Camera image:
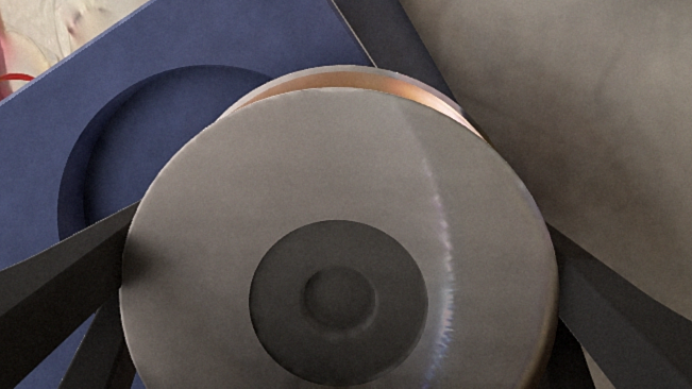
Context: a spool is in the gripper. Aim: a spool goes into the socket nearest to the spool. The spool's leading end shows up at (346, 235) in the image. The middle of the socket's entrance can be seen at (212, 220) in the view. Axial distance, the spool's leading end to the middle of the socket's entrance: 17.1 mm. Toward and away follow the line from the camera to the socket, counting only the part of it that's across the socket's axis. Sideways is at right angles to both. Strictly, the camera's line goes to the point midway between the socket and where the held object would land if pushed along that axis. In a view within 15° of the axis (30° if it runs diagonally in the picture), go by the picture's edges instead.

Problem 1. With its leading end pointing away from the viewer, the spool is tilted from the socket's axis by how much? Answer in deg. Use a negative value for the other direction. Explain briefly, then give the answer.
Leading end at (346, 235)
20 mm back along its center line: (340, 284)
If it were straight, that would be at (342, 275)
The difference has a component of 9.5 px away from the viewer
At about 5.85 px/mm, that's 9.5 / 5.85 = 1.6 mm
Its tail end leans asin(1.6 / 20) = 5° that way, so its leading end points toward the viewer
Final answer: -5
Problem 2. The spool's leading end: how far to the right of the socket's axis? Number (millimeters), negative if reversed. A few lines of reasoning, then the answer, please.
Leading end at (346, 235), socket at (212, 220)
Gap along the axis ≈ 17.1 mm
Pushed straight in, it lands at (348, 210)
Its miss has a component of 118.7 px to the right
Scale that way ≈ 4.37 px/mm
Offset = 118.7 / 4.37 = 27.2 mm
Final answer: +27.2
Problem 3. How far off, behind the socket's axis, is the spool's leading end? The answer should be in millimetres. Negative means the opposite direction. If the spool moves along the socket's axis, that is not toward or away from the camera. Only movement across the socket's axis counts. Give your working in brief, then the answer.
Leading end at (346, 235), socket at (212, 220)
Gap along the axis ≈ 17.1 mm
Pushed straight in, it lands at (348, 210)
Its miss has a component of 66.1 px toward the viewer
Scale that way ≈ 4.28 px/mm
Offset = 66.1 / 4.28 = 15.4 mm
Final answer: -15.4
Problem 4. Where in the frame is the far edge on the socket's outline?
(149, 355)
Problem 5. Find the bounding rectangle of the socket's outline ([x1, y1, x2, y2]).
[58, 65, 367, 368]
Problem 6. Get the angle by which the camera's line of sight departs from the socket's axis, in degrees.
22°
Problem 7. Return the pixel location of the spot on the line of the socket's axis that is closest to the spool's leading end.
(190, 246)
